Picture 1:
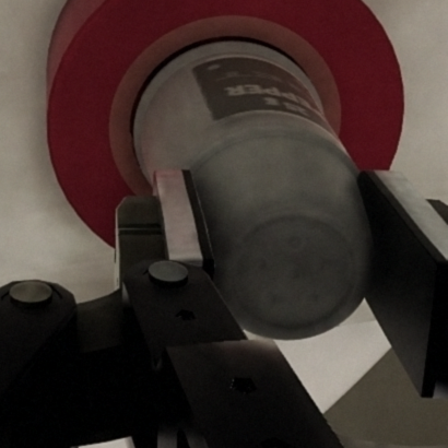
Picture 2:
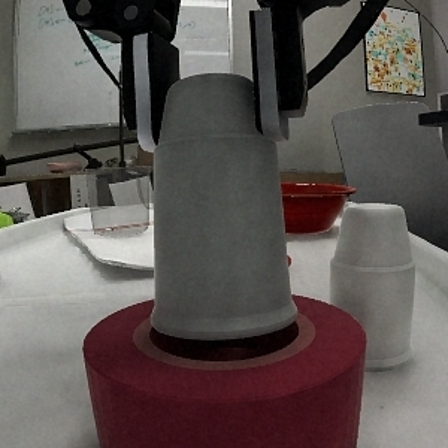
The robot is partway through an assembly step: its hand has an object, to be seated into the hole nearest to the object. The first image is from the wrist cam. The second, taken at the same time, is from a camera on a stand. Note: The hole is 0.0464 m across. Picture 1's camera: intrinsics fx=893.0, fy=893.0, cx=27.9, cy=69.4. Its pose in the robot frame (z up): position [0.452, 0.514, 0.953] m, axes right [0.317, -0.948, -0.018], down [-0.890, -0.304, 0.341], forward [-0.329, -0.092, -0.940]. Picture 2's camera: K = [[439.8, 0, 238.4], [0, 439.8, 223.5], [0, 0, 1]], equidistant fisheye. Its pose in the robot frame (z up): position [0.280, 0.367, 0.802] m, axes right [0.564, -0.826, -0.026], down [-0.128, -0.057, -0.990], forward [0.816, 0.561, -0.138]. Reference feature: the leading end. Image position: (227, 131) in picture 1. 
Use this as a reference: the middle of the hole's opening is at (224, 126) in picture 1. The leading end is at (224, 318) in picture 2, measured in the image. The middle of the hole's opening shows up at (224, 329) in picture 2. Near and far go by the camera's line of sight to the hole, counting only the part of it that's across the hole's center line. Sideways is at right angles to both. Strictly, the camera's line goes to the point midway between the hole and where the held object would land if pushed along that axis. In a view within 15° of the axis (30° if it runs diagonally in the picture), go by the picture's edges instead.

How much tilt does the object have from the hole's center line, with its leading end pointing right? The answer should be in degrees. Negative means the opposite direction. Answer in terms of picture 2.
1
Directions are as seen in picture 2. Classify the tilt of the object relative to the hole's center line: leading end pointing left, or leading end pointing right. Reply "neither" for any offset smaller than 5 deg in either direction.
neither
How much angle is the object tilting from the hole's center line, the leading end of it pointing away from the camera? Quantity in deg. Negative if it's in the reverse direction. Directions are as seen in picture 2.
-6
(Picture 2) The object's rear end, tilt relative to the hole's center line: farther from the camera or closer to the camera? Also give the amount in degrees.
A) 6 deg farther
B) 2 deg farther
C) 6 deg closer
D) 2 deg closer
A
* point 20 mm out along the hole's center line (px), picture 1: (241, 161)
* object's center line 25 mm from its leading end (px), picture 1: (244, 168)
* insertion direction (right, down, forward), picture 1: [0.02, -0.34, 0.94]
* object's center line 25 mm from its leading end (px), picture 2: (219, 238)
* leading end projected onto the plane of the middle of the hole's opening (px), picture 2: (224, 329)
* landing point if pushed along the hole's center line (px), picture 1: (224, 125)
